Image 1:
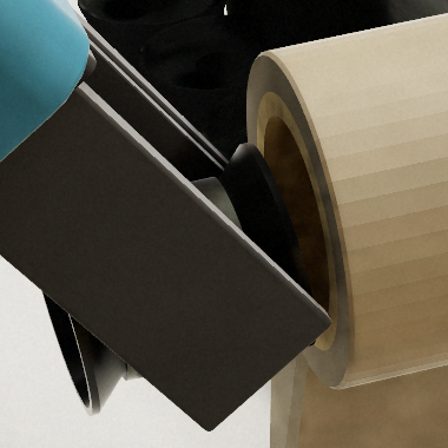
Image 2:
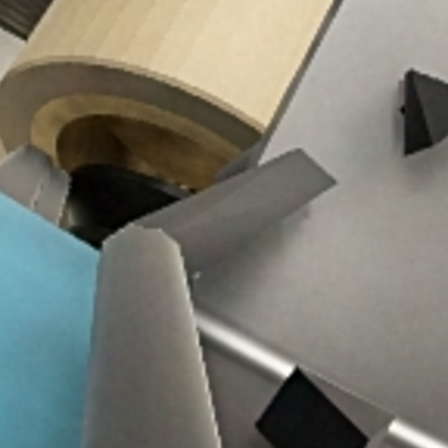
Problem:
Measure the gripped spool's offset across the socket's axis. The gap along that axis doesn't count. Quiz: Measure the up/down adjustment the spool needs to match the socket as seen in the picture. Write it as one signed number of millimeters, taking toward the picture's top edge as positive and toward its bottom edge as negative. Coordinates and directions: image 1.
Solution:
+3 mm

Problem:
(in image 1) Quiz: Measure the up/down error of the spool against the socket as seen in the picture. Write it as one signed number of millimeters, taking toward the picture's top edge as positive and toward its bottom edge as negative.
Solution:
-3 mm

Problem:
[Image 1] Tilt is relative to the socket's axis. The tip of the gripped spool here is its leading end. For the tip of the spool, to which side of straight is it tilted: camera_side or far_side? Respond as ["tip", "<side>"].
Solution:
["tip", "camera_side"]

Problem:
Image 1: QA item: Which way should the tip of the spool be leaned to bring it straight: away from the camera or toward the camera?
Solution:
The tip should be leaned 3° away from the camera.

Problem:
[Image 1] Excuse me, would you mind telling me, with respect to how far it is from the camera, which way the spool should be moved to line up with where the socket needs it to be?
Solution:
Farther from the camera

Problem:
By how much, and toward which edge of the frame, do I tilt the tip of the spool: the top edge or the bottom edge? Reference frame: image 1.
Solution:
5° toward the bottom edge
